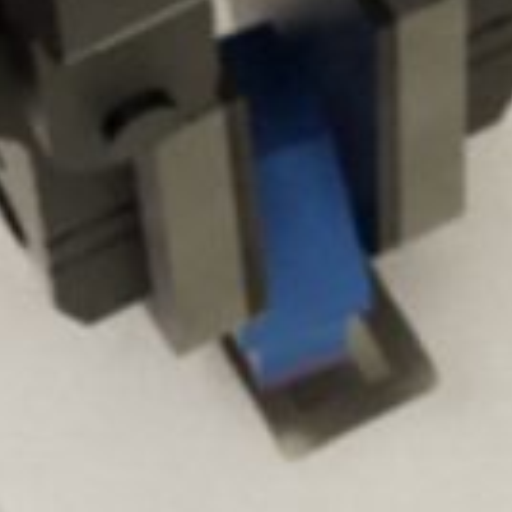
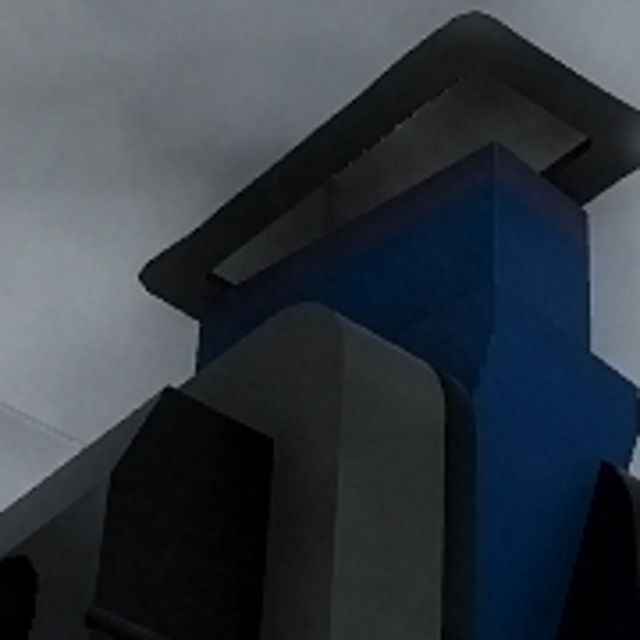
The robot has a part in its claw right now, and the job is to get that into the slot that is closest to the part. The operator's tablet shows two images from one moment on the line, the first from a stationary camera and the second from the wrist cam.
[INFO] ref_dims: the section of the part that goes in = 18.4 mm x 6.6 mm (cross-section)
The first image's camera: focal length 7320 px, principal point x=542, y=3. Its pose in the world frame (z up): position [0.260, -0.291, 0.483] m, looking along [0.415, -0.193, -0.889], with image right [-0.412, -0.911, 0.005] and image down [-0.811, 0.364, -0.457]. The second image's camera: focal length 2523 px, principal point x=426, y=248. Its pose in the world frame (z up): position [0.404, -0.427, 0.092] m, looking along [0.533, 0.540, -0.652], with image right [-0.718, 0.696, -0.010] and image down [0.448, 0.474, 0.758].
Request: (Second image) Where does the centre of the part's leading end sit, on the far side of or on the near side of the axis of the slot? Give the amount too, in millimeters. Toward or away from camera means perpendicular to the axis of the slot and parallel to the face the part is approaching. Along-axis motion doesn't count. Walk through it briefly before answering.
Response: The second image: leading end at x=390, y=260, slot at x=392, y=213
The first image: leading end at x=259, y=266, slot at x=284, y=283
Let g be the gap along the axis, d the offset away from the second image's camera, and s the offset to the right in the second image
s ≈ -0.1 mm
In the second image it looks 2.2 mm out along the axis: 0.75 g + 0.66 d = 2.2
In the first image it looks -1.7 mm across the axis (right is positive): -0.9 d - 0.43 s = -1.7
Solving: g = 1.2 mm, d = 1.9 mm
Answer: 1.9 mm to the far side

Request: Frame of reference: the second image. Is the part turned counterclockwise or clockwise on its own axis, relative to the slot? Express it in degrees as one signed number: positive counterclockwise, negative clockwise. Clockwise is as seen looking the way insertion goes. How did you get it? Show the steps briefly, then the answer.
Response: Across its leading end, its midline runs from x=248, y=337 to x=543, y=176
Matched to the slot, that would run from x=265, y=347 to x=526, y=164
So it's rolled about 7° clockwise
Answer: -7

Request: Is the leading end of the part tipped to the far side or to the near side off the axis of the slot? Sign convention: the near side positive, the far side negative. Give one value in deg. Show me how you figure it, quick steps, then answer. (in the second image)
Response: If it were straight, the part would be seen about 50° from end-on
It's seen about 51° from end-on
Its back end leans 51 - 50 = 1° to the far side, so its leading end points to the near side
Answer: 1

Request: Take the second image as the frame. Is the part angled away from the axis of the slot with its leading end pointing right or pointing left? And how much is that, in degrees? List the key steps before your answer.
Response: Leading end at x=390, y=260
10 mm back along its center line: x=381, y=437
If it were straight, that would be at x=385, y=434
The difference has a component of 3.9 px left
At about 22.91 px/mm, that's 3.9 / 22.91 = 0.2 mm
Its back end leans asin(0.2 / 10) = 1° that way, so its leading end points right
Answer: 1 deg right

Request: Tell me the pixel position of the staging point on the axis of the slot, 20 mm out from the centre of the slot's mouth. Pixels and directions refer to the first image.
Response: x=276, y=159

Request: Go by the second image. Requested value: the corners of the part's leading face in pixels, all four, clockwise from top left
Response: x=200, y=304, x=495, y=138, x=590, y=213, x=295, y=368

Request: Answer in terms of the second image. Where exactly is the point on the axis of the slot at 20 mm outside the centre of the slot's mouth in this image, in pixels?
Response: x=383, y=580

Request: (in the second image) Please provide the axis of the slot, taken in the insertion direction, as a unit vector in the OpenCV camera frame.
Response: [0.01, -0.76, 0.65]

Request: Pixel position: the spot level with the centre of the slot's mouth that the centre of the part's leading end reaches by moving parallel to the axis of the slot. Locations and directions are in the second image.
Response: x=390, y=240

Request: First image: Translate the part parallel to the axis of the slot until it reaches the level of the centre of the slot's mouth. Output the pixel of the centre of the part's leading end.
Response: x=259, y=273

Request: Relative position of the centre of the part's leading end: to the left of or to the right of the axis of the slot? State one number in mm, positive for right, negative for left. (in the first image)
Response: -1.7
